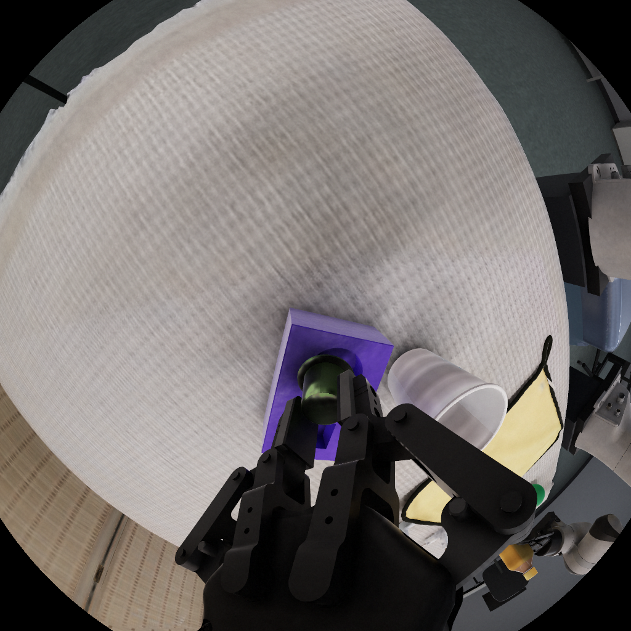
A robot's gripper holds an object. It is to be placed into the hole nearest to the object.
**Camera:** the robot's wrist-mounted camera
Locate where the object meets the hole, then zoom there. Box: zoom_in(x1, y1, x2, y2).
zoom_in(260, 320, 410, 470)
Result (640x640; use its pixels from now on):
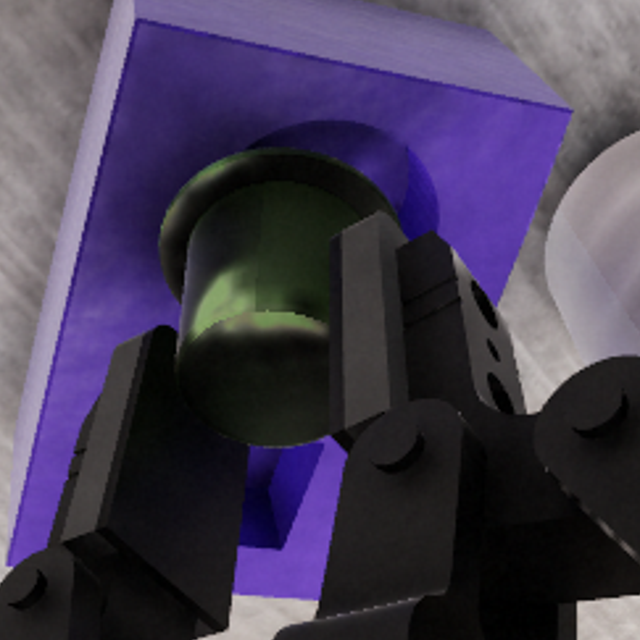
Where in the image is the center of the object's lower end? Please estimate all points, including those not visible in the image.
(281, 250)
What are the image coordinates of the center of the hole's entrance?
(319, 233)
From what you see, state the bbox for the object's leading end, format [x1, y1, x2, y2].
[160, 145, 404, 343]
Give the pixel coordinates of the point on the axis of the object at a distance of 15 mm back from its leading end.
(277, 316)
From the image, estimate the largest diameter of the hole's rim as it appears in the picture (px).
248
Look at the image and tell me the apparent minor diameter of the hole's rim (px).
210
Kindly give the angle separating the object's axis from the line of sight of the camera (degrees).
35.3
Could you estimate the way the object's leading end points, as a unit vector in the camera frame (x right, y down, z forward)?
[0.07, -0.36, 0.93]
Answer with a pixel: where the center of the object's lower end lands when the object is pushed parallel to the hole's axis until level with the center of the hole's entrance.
(272, 223)
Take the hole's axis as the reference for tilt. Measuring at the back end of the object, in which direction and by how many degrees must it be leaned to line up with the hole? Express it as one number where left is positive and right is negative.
-12.5°
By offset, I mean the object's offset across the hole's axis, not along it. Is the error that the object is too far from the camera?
No
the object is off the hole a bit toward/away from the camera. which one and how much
toward, 4 mm
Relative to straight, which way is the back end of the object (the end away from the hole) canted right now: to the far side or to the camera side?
Far side
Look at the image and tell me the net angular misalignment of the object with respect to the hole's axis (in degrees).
12.6
